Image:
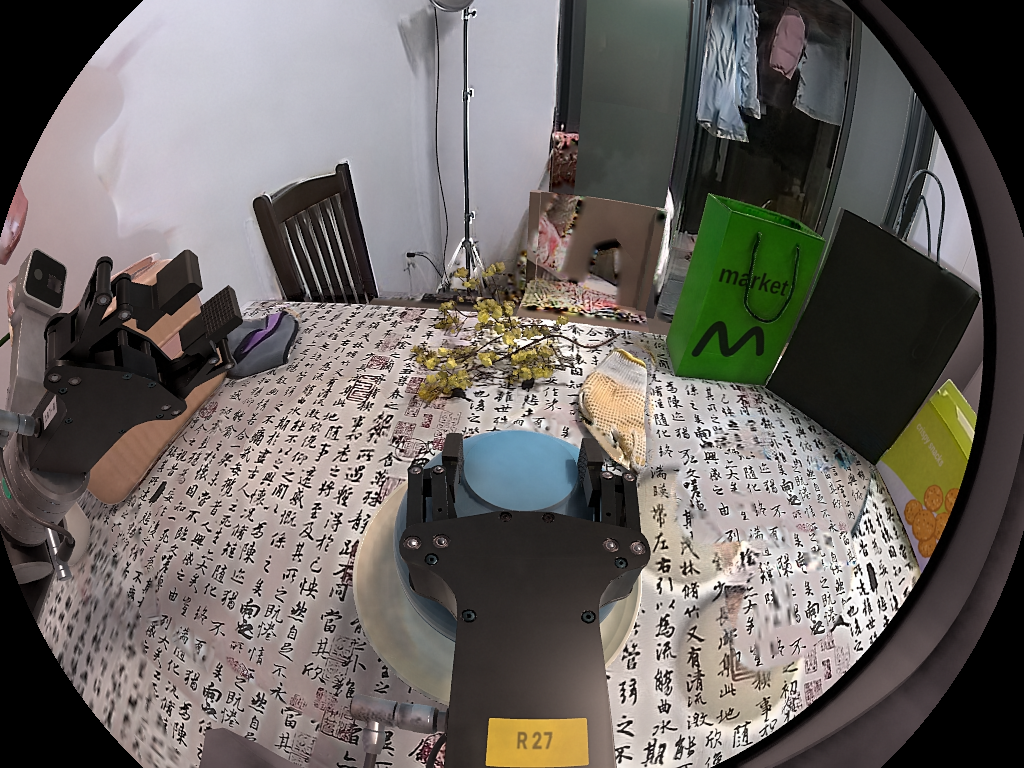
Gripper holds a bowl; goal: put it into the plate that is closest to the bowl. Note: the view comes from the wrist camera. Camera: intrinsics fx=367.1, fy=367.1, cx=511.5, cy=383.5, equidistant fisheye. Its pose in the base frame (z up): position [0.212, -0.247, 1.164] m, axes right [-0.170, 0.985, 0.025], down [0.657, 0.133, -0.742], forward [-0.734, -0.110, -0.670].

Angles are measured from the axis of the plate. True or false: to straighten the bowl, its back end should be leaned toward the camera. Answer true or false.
true
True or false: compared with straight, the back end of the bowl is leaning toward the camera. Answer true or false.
false
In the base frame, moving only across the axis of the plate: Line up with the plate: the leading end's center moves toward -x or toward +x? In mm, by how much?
+x, 10.2 mm
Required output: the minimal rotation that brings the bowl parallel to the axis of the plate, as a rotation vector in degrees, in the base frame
[0, 11, 0]
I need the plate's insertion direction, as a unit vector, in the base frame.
[0.00, 0.00, -1.00]
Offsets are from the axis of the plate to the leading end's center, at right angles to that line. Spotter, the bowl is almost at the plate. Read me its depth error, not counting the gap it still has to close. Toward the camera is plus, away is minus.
-8.6 mm
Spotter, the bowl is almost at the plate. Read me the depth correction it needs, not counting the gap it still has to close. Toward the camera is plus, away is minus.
+8.6 mm
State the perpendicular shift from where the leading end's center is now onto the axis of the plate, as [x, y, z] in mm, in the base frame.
[10.2, -9.1, 0.0]
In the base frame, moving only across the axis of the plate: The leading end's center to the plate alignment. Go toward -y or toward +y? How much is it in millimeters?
-y, 9.1 mm
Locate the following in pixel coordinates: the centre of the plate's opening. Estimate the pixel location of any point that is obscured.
(496, 566)
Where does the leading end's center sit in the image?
(513, 546)
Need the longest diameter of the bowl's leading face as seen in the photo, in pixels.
230 px
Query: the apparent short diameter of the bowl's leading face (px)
189 px
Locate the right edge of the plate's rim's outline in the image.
(636, 562)
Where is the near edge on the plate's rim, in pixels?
(491, 709)
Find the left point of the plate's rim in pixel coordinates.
(359, 554)
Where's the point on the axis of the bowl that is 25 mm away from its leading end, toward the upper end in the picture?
(515, 524)
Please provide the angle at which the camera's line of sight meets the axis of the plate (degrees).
19°
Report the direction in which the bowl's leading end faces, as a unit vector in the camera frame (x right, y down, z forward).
[-0.05, 0.85, 0.52]
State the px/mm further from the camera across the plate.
1.3
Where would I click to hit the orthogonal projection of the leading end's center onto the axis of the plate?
(496, 558)
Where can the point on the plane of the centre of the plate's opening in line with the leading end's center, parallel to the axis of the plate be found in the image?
(512, 555)
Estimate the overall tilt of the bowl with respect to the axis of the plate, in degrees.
11°
